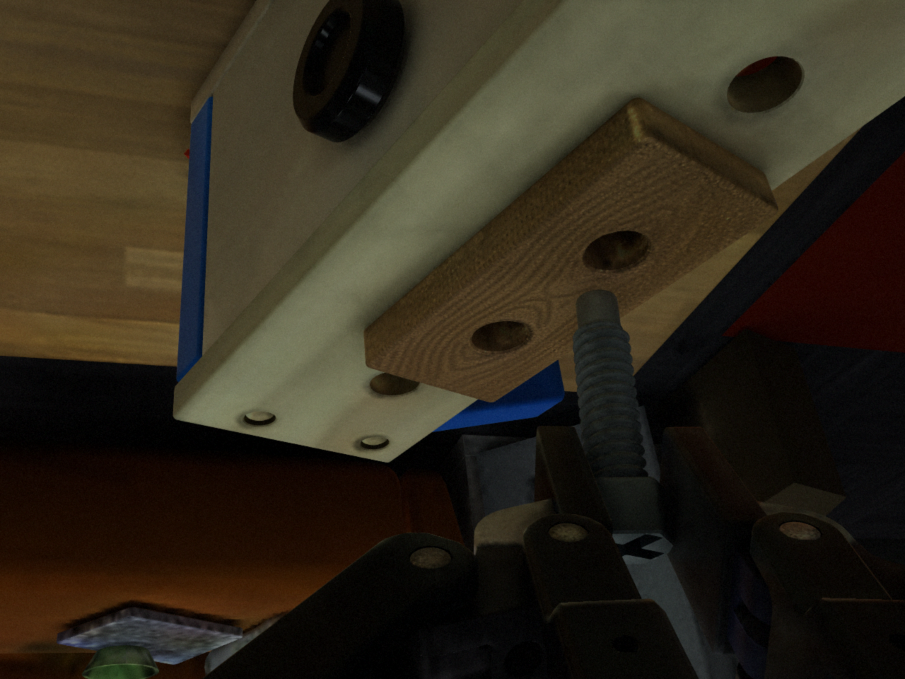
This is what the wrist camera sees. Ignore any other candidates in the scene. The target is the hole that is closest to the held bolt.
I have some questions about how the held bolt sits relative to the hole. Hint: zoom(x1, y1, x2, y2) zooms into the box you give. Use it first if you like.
zoom(440, 130, 740, 430)
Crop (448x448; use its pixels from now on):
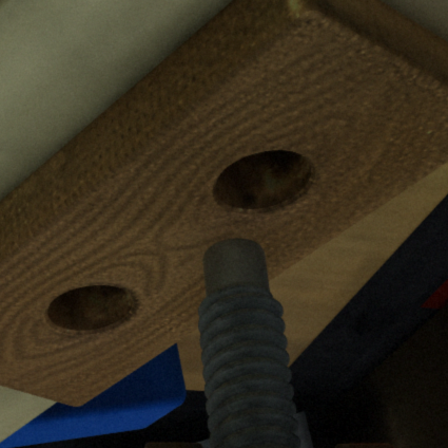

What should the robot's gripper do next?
Tilt the held bolt's back end 5° to the right, pivoting on its leading end. Move the held bolt 6.2 mm to the right and 3.3 mm toward the viewer. Then slide it straight in.
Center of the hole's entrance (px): [264, 183]
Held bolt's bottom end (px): [233, 253]
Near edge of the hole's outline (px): [257, 154]
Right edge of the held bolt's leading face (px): [264, 248]
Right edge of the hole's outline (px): [312, 170]
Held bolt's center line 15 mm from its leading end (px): [244, 349]
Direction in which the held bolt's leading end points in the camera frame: [-0.01, -0.85, 0.53]
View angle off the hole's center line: 55°
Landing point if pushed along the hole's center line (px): [222, 207]
